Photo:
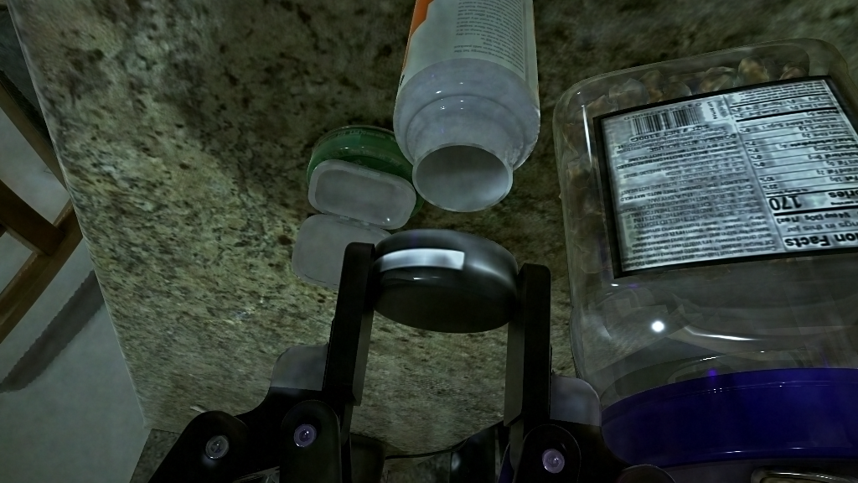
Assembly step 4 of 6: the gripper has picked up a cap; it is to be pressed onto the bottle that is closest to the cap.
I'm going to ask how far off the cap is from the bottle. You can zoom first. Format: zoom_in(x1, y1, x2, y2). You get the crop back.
zoom_in(320, 70, 590, 340)
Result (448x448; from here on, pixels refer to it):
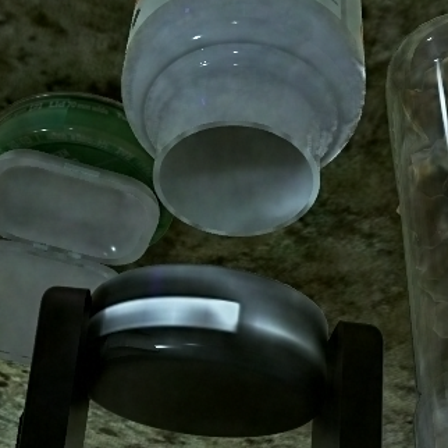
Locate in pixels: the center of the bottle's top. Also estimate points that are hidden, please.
[235, 183]
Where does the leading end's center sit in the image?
[207, 320]
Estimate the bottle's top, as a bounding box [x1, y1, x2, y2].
[152, 120, 319, 236]
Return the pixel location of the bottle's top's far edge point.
[230, 236]
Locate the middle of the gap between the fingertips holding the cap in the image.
[206, 326]
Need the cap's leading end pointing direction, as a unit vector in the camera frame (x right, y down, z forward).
[0.12, -0.88, 0.45]
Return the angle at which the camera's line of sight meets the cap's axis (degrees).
65
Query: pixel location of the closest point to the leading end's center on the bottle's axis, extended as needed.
[225, 319]
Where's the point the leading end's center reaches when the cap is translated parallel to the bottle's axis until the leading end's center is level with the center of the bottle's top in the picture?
[219, 184]
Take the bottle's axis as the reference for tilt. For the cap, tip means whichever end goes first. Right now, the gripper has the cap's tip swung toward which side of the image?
Right
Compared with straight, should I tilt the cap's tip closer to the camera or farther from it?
Farther from the camera.
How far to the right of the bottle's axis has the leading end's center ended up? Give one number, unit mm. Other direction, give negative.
-3.0
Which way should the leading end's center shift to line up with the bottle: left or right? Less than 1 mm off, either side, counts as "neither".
Right
